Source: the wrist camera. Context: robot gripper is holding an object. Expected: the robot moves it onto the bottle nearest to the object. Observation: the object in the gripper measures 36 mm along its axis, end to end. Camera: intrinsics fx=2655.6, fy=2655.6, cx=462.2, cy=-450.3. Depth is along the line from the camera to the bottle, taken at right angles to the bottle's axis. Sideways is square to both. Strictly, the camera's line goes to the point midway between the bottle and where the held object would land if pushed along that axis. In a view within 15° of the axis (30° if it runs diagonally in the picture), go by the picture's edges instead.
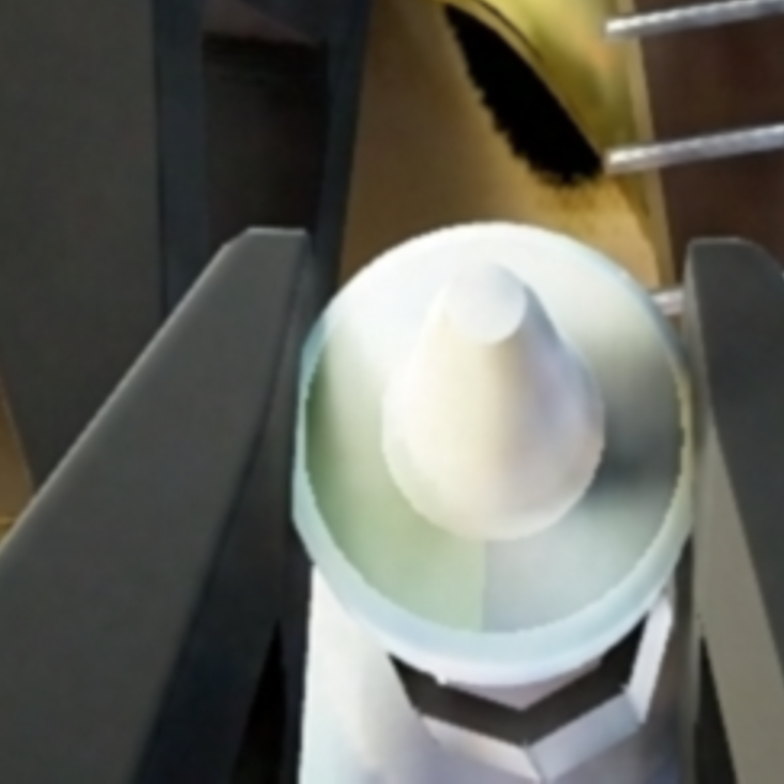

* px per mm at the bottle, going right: 24.0
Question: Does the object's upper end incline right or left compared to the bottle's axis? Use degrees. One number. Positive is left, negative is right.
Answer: -2
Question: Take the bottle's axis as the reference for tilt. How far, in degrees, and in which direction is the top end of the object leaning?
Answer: 2° to the right
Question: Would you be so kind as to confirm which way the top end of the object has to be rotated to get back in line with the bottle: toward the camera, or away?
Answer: Away
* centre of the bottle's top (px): (513, 587)
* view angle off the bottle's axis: 15°
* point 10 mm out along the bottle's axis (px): (485, 524)
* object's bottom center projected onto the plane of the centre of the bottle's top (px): (506, 498)
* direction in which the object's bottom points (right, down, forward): [0.02, 0.45, 0.89]
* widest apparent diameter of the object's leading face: 412 px
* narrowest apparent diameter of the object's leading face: 390 px
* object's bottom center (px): (495, 472)
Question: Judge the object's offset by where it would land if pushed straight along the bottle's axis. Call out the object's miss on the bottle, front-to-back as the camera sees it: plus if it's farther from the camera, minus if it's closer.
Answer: +3.5 mm
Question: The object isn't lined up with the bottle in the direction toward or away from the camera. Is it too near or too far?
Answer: Too far
